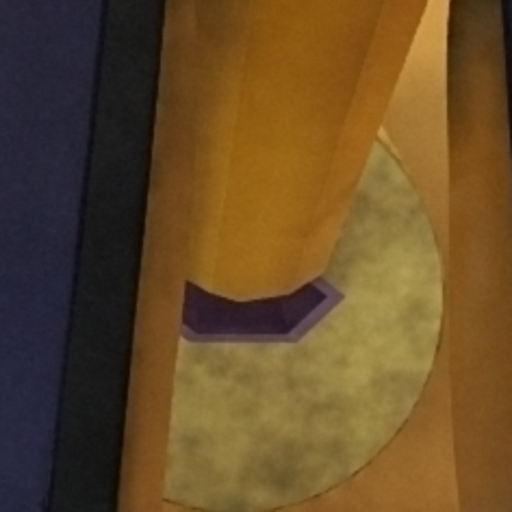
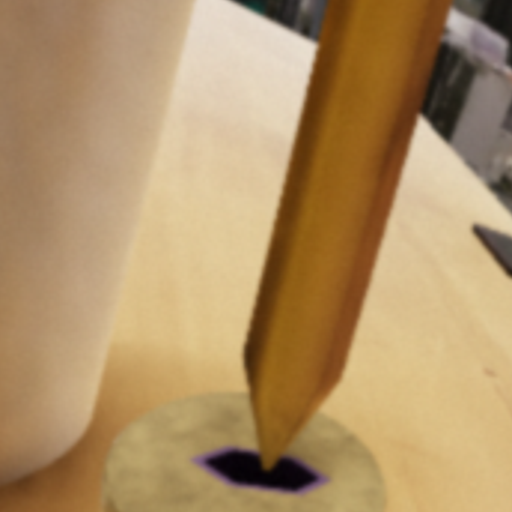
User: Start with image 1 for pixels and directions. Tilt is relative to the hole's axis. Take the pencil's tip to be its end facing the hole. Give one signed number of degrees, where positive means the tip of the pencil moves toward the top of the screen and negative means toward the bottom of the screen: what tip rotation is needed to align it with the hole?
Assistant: 18
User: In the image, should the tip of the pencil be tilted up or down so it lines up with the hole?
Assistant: up
